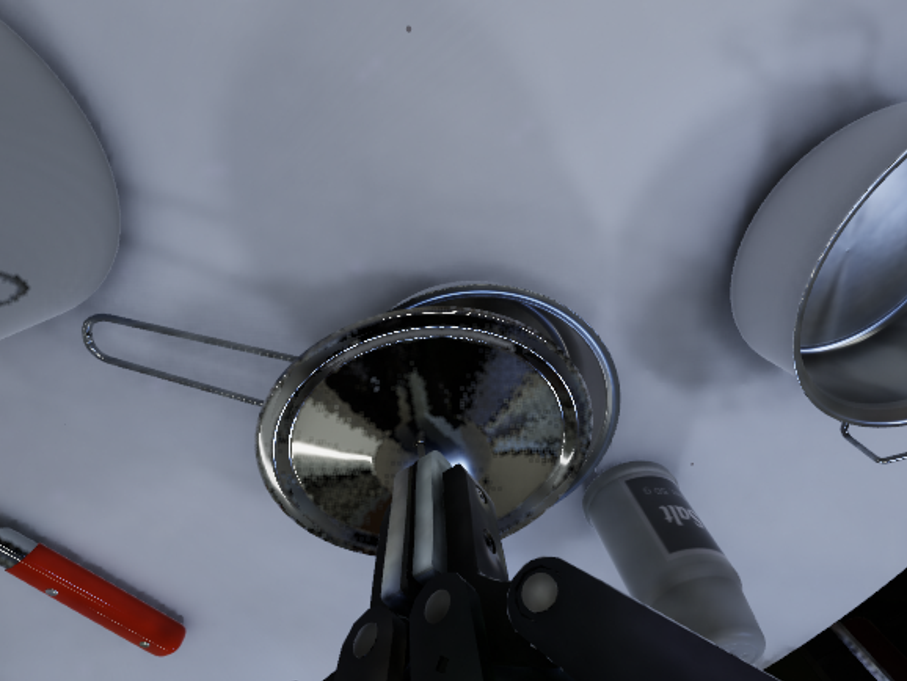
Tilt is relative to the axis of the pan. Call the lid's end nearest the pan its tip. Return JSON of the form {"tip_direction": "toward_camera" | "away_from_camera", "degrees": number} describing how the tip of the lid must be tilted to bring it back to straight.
{"tip_direction": "away_from_camera", "degrees": 5}
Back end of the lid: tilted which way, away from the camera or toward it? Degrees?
Away from the camera, 5°
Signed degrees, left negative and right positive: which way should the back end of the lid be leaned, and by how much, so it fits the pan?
-3°
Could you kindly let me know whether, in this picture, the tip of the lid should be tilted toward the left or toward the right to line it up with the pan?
The tip should be tilted toward the right.
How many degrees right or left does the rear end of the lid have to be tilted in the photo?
3° left.
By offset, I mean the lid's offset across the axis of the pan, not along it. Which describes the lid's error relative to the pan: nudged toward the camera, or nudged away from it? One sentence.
It's nudged toward the camera.
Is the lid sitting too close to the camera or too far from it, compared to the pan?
Too close
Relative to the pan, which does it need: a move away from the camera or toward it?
away
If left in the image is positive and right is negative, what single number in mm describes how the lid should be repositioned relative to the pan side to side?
-11.1 mm
